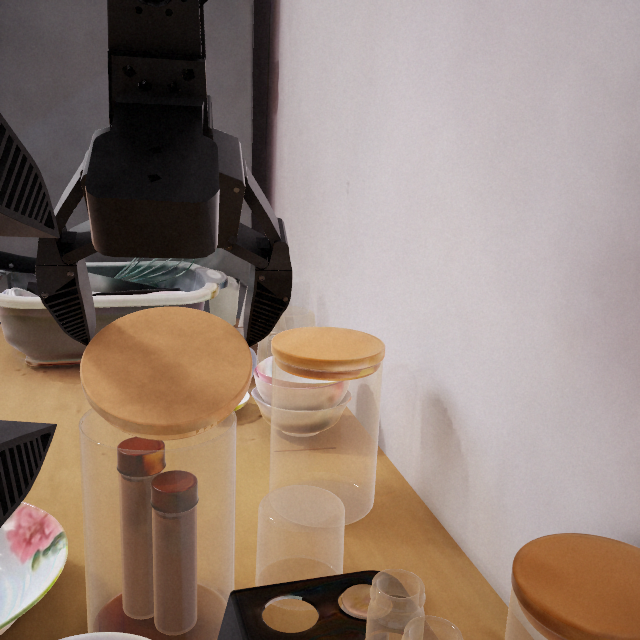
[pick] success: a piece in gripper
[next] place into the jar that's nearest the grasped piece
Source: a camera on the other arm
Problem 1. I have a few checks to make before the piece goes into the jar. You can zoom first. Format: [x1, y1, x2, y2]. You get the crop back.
[10, 230, 350, 570]
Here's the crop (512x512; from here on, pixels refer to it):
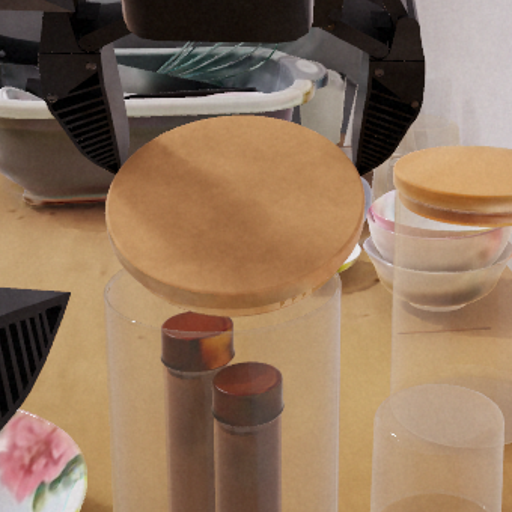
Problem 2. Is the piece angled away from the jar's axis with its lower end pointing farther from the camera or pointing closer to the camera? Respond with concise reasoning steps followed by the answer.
If it were straight, the piece would be seen about 70° from end-on
It's seen about 44° from end-on
Its back end leans 70 - 44 = 26° closer to the camera, so its lower end points farther from the camera
Final answer: farther
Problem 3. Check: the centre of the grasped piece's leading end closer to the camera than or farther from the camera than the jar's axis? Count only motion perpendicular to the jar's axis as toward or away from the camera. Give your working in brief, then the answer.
Lower end at [240, 231], jar at [225, 283]
Gap along the axis ≈ 27.0 mm
Pushed straight in, it lands at [240, 292]
Its miss has a component of 9.2 px closer to the camera
Scale that way ≈ 0.92 px/mm
Offset = 9.2 / 0.92 = 10.0 mm
Final answer: closer
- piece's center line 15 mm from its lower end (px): [238, 205]
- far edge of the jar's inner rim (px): [225, 244]
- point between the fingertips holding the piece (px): [242, 199]
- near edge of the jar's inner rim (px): [224, 331]
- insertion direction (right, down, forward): [-0.04, 0.97, 0.25]
